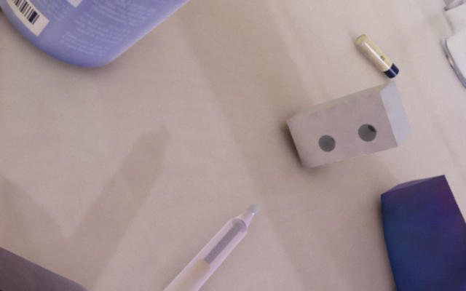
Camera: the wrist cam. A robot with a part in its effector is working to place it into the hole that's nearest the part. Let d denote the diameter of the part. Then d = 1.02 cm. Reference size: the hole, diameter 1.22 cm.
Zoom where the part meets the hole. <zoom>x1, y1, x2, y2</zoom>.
<zoom>190, 91, 390, 291</zoom>
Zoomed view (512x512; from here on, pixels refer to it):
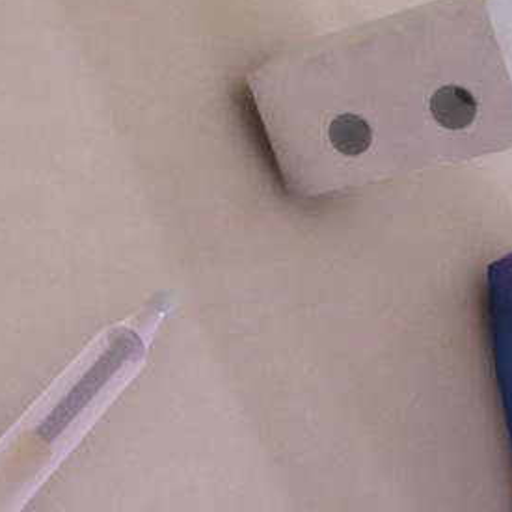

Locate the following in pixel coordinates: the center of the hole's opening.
(349, 134)

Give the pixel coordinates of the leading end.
(165, 300)

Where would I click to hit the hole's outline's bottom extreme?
(348, 155)

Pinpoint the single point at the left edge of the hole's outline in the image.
(328, 130)

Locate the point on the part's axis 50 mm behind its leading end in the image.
(14, 469)

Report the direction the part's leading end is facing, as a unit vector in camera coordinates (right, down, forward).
[0.53, -0.46, 0.71]

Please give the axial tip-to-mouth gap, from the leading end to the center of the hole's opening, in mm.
117.6 mm

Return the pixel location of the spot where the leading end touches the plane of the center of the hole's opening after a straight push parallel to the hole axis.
(365, 128)

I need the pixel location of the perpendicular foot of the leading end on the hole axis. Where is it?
(145, 306)

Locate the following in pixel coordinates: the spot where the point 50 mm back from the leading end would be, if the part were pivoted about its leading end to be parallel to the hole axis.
(20, 423)

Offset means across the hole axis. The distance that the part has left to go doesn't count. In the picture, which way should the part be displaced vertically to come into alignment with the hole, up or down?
Down

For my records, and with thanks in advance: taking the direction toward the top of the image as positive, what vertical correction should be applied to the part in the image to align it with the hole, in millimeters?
-2.4 mm

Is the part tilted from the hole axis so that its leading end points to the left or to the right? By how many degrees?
right, 3°

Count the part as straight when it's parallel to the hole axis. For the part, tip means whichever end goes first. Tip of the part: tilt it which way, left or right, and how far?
3° to the left

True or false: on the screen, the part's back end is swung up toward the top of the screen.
False

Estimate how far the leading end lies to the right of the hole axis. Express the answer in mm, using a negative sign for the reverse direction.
4.4

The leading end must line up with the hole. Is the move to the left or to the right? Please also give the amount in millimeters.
left, 4.4 mm
